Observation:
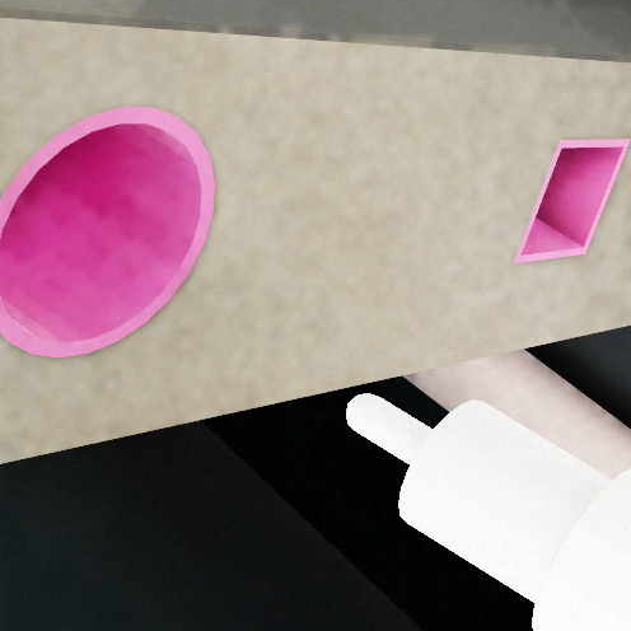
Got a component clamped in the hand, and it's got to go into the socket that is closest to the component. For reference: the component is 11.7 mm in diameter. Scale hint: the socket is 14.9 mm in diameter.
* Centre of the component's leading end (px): (350, 404)
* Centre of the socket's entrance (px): (104, 235)
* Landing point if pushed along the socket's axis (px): (144, 263)
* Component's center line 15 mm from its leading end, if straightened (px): (540, 533)
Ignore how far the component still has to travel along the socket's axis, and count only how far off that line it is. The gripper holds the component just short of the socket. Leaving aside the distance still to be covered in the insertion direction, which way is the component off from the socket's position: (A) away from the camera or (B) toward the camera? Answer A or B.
A
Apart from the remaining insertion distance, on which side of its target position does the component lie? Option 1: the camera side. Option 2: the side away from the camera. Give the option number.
2
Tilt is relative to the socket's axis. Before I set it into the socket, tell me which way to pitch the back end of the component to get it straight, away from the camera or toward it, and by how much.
Toward the camera by 4°
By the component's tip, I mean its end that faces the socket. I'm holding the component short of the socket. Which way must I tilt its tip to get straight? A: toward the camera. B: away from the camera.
B
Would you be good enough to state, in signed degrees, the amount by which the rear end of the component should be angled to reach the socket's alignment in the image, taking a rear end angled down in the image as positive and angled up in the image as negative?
+3°
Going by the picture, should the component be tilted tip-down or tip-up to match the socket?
tip-up
